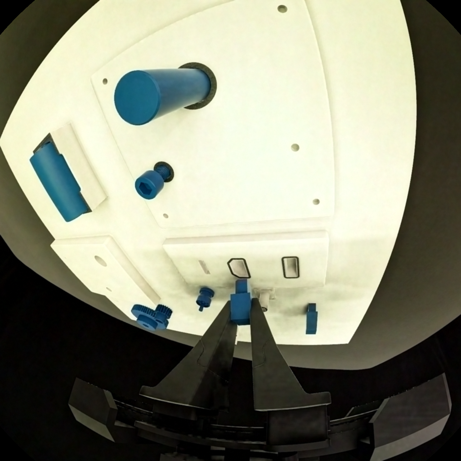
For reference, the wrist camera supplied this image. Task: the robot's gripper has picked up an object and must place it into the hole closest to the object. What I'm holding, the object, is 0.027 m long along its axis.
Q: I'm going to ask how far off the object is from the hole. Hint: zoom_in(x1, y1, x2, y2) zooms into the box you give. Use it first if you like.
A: zoom_in(180, 250, 280, 350)
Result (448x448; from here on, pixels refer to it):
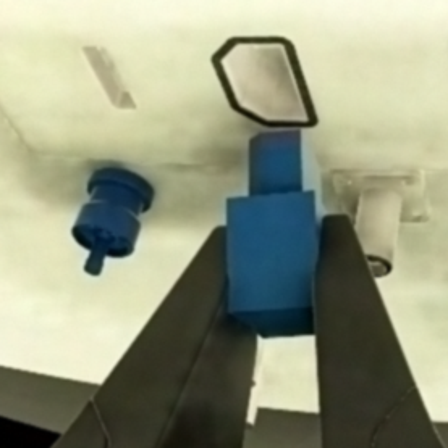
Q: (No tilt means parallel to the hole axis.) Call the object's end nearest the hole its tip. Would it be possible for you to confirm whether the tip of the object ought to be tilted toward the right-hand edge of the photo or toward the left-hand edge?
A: It ought to be tilted toward the right-hand edge.
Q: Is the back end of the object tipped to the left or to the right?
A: right
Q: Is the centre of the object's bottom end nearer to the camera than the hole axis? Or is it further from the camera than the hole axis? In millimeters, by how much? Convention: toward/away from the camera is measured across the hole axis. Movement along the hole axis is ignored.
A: nearer, 1.0 mm
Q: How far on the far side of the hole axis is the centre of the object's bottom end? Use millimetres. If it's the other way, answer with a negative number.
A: -1.0
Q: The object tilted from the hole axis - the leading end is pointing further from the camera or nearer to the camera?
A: nearer
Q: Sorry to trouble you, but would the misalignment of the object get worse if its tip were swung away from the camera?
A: No
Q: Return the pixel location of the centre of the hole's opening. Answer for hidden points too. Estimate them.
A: (263, 84)
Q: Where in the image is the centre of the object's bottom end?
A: (284, 152)
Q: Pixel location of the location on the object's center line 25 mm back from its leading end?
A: (288, 313)
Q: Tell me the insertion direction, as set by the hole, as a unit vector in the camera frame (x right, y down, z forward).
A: [0.23, -0.65, 0.73]
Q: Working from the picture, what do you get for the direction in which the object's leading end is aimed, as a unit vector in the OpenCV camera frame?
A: [0.00, -0.80, 0.60]
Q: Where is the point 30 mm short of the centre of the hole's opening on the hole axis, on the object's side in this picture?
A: (220, 246)
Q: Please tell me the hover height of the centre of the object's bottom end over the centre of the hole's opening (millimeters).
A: 12.3 mm
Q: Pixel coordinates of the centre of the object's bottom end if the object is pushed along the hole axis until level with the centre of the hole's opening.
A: (299, 89)
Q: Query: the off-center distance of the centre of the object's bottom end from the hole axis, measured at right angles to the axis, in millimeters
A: 5.8 mm
